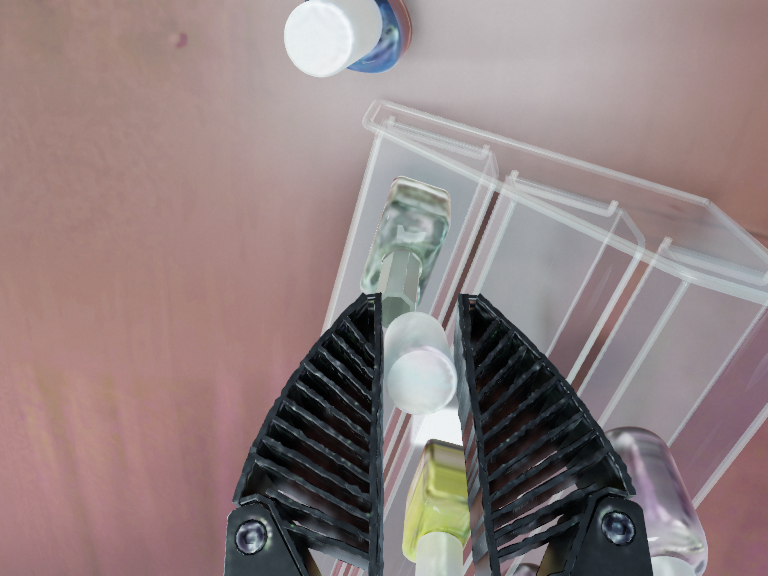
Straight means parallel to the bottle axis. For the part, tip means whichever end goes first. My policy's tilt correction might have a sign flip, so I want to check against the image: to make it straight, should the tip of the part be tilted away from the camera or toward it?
The tip should be tilted toward the camera.

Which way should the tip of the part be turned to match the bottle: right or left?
Right

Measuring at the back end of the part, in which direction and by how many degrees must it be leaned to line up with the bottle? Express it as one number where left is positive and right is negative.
+3°

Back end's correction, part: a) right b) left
b

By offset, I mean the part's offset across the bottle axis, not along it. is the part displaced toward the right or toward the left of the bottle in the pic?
toward the right

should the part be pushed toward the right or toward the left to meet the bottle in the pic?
toward the left

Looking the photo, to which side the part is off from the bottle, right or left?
Right

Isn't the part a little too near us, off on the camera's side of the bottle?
No

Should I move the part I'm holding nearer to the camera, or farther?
I should move it nearer.

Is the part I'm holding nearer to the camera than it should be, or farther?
It's farther than it should be.
